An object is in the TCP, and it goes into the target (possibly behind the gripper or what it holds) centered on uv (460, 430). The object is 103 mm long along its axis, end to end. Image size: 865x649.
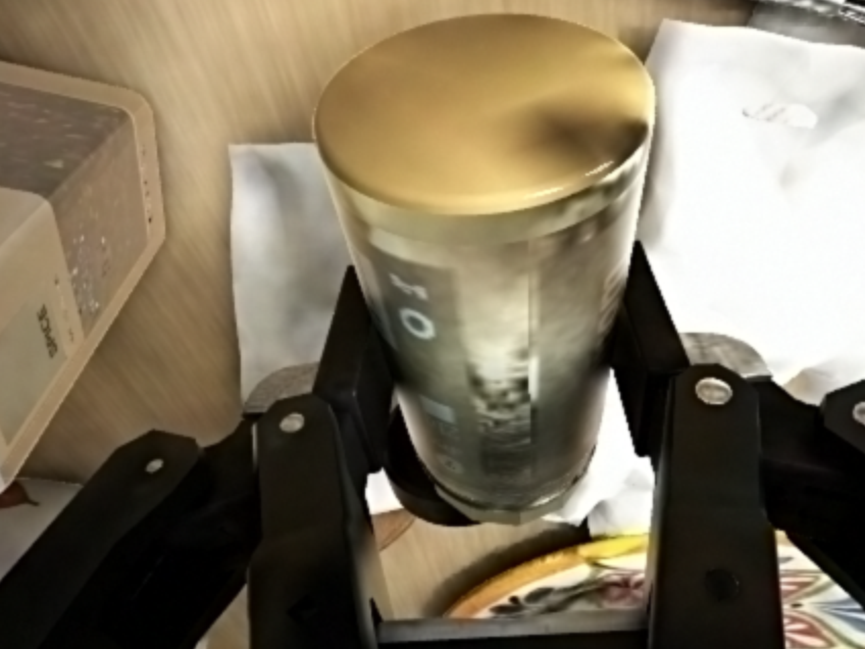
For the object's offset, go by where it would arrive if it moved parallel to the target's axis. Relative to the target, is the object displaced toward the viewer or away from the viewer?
Toward the viewer
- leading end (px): (506, 444)
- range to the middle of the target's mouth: 18.7 cm
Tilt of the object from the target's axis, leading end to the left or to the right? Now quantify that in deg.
2° left
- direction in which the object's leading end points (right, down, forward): [0.08, 0.62, 0.78]
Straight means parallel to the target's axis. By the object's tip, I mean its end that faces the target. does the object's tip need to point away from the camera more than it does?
no
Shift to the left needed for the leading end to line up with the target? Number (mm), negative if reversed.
12.0
